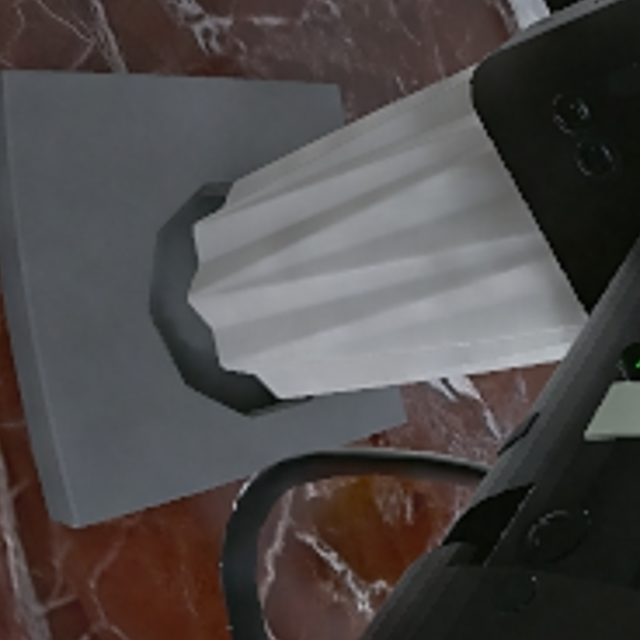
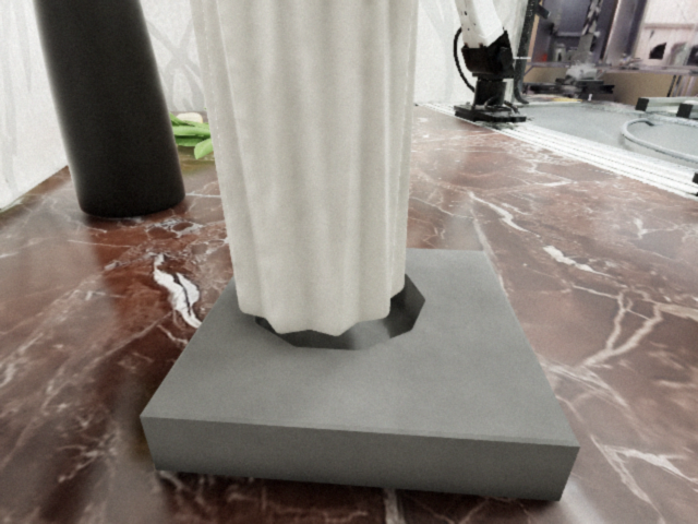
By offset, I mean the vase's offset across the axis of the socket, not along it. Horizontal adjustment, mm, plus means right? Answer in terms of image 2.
8.6 mm
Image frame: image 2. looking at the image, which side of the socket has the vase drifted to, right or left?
left
